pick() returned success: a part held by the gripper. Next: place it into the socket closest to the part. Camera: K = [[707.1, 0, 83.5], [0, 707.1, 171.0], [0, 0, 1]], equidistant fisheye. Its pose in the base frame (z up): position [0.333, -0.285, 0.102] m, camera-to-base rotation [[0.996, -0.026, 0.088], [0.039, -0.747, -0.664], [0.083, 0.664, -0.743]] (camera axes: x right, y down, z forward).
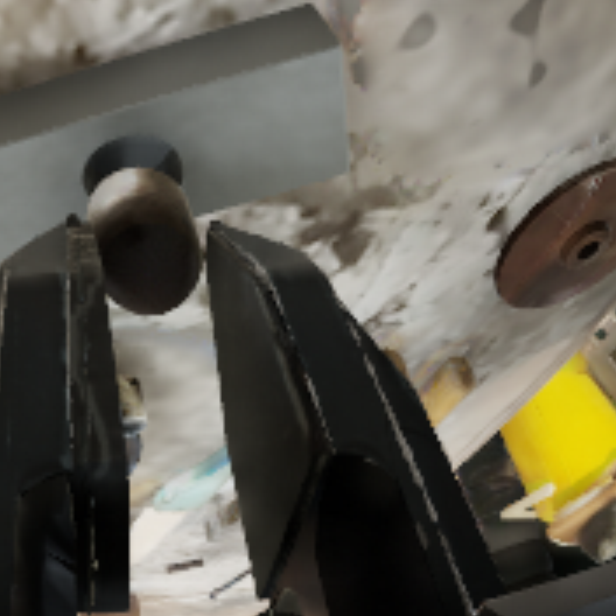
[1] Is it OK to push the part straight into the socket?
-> Not yet. Swing the part's back end 19° away from the viewer, pivoting on its leading end. Then push it straight in.
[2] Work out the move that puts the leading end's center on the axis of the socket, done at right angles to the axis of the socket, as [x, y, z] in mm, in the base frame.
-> [0.4, 0.2, 0.0]
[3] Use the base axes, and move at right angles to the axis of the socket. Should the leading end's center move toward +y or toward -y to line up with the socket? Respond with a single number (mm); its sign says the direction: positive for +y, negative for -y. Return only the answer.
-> 0
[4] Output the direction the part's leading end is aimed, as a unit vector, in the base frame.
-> [0.08, -0.32, -0.94]
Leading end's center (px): (138, 216)
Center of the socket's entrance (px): (133, 177)
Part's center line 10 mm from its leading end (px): (143, 247)
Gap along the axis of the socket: 9 mm
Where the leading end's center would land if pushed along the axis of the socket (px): (131, 178)
